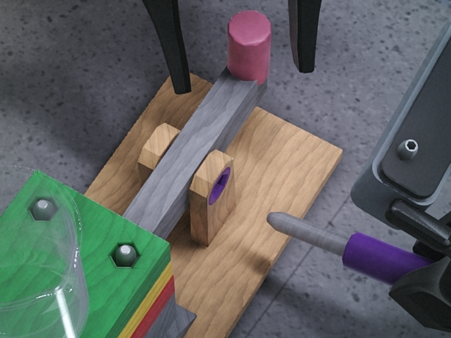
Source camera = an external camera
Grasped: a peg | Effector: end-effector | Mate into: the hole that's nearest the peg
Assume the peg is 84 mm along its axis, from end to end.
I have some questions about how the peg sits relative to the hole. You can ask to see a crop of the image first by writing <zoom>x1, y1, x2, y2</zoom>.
<zoom>200, 120, 380, 300</zoom>
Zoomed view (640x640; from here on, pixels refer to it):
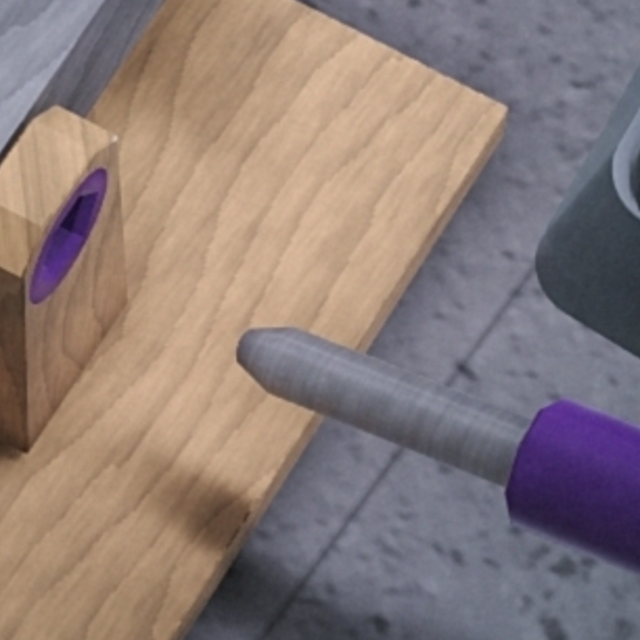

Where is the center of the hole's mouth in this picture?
[66, 234]

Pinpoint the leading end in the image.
[243, 345]

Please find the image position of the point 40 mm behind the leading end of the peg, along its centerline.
[565, 471]

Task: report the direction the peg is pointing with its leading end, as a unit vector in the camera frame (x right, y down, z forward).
[-0.86, -0.33, 0.39]

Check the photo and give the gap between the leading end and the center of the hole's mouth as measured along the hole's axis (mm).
21.7 mm

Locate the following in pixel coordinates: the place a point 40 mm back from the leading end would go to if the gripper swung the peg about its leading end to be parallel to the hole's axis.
[560, 512]

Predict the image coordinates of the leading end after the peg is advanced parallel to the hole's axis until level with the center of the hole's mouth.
[75, 256]

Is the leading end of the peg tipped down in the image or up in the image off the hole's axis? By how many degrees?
down, 6 deg

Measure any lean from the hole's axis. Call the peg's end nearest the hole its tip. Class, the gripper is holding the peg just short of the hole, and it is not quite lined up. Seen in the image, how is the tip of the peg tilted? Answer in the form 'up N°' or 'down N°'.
down 6°

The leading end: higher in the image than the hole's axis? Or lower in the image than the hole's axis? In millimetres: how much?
lower, 1.7 mm

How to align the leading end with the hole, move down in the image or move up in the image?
up

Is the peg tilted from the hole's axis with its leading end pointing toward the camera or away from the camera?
away

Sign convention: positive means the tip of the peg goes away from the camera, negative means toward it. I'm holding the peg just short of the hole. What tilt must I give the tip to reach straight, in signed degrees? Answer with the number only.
-9

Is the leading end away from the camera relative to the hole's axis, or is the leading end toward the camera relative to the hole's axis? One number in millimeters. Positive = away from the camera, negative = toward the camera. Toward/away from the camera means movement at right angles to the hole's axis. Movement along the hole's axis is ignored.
8.2

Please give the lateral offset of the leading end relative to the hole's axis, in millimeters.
8.3 mm
